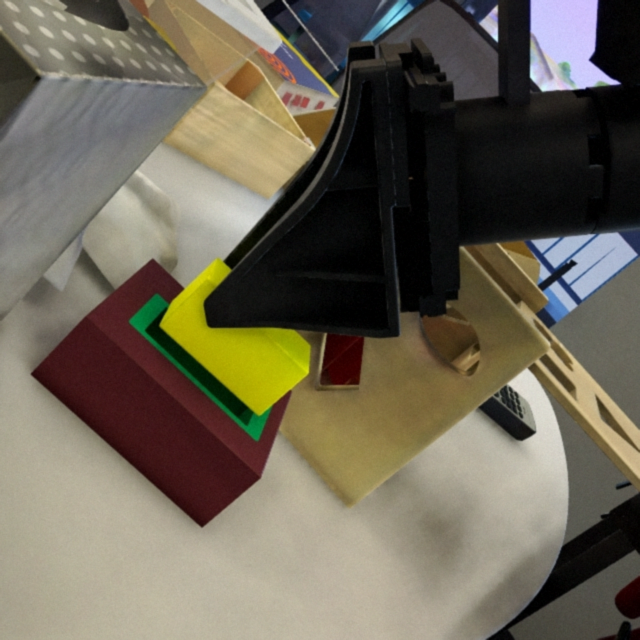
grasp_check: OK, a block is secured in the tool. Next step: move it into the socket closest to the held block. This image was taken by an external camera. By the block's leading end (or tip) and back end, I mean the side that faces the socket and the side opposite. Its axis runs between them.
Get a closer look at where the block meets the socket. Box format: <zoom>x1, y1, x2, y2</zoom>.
<zoom>80, 220, 330, 470</zoom>
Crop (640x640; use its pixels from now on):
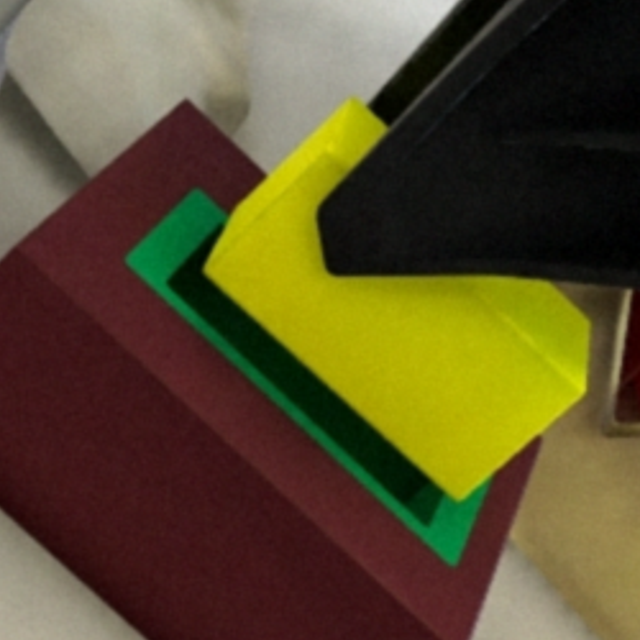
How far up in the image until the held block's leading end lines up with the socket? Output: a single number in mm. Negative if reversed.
1
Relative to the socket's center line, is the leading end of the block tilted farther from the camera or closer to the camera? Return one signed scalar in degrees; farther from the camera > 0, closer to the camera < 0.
-3
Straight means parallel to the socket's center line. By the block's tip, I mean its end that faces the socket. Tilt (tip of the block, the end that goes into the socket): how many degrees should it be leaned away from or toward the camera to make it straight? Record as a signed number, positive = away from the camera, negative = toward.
3°
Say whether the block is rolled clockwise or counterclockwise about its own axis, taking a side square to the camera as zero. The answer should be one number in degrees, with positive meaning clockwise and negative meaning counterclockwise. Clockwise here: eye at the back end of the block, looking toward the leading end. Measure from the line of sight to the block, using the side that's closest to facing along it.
-12
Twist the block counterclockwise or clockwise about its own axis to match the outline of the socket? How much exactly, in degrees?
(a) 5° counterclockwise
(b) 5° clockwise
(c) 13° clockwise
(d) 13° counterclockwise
b
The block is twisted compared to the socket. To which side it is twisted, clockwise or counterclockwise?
Counterclockwise
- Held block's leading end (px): [343, 355]
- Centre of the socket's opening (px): [321, 371]
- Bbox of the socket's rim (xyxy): [164, 221, 462, 529]
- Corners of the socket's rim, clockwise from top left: [220, 221], [462, 451], [427, 529], [164, 283]
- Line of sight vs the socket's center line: 63°
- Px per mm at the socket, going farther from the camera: 2.6
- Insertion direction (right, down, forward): [-0.70, 0.64, 0.33]
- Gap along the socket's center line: 5 mm
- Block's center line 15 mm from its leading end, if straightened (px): [401, 300]
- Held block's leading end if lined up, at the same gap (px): [341, 352]
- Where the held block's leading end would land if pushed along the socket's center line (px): [323, 373]
